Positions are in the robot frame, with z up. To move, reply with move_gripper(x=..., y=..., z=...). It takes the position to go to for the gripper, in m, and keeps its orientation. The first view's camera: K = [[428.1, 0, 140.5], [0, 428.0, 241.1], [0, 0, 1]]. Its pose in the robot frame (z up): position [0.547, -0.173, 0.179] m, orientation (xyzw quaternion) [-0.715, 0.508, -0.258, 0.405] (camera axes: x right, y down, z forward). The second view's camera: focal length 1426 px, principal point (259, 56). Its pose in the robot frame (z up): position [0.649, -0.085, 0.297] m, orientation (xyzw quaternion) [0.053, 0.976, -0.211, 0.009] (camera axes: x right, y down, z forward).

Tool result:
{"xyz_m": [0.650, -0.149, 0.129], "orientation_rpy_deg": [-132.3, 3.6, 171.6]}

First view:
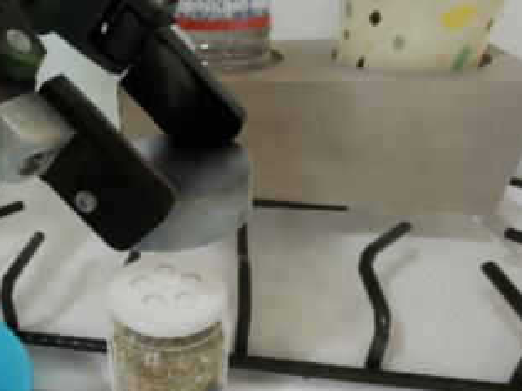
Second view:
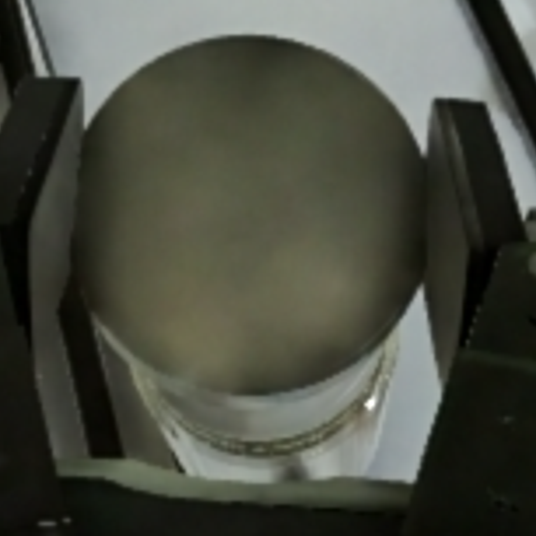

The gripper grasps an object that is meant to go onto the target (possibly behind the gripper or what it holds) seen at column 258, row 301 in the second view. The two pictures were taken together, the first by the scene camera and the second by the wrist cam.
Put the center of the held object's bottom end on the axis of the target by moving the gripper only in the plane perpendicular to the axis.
move_gripper(x=0.650, y=-0.147, z=0.129)
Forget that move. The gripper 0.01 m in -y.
move_gripper(x=0.650, y=-0.159, z=0.129)
